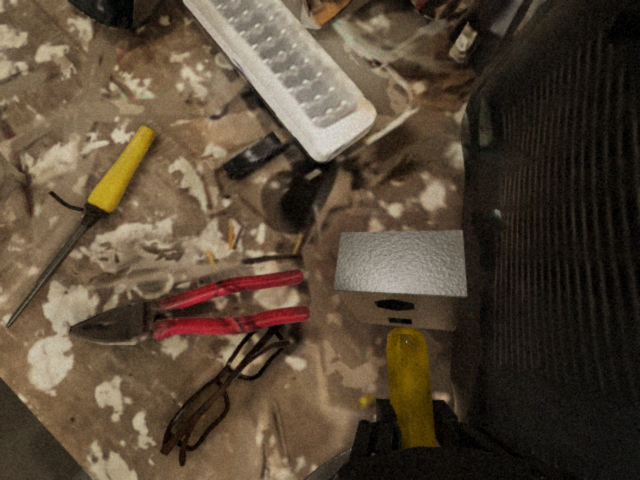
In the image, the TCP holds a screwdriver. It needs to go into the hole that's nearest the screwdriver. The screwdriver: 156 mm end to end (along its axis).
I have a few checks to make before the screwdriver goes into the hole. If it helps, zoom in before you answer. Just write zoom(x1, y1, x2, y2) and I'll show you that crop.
zoom(300, 230, 550, 480)
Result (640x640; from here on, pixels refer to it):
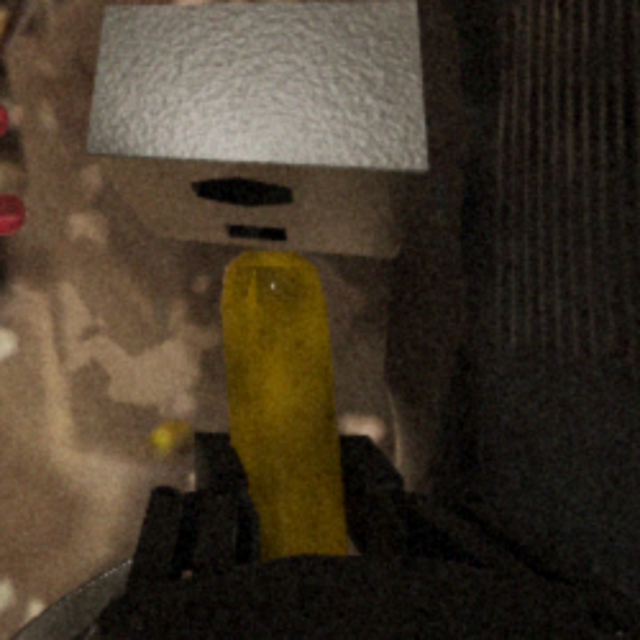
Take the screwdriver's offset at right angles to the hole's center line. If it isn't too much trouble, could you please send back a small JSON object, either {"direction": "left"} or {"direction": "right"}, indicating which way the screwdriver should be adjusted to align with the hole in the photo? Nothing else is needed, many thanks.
{"direction": "left"}
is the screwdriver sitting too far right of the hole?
yes
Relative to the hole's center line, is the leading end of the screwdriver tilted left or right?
left
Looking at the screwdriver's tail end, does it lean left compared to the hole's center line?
no
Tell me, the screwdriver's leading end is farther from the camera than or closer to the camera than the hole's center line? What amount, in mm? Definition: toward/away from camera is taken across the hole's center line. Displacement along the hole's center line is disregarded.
Hard to tell from this view: somewhere between 7.0 mm closer and 4.0 mm farther. I'd look again from closer, or from another side.
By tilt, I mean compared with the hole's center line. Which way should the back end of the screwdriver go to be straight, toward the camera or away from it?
Toward the camera, by 10°.
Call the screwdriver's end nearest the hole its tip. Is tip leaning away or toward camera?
toward
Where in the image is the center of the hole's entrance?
(241, 192)
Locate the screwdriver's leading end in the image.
(270, 250)
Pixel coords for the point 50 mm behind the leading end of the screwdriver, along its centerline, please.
(283, 479)
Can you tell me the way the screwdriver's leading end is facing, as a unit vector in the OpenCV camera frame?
[0.02, -0.95, 0.30]
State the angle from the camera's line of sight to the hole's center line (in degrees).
75°
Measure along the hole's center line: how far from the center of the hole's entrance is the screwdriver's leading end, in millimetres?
13.7 mm
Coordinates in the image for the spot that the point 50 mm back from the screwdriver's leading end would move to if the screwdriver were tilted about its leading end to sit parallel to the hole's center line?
(265, 482)
